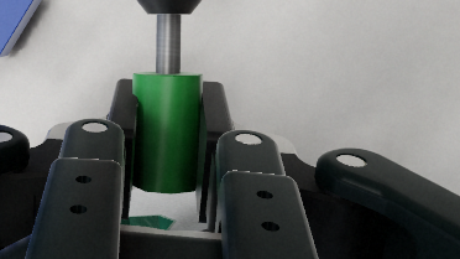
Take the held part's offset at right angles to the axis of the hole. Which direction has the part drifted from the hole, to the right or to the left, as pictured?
It has drifted to the right.
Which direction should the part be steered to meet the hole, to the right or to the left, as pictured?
It should be steered to the left.
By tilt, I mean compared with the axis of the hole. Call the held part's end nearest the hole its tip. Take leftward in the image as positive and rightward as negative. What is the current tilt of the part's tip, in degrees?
9°
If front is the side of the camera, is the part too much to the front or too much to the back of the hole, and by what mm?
Too much to the front, 4.6 mm.
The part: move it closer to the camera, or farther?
Farther
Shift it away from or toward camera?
Away
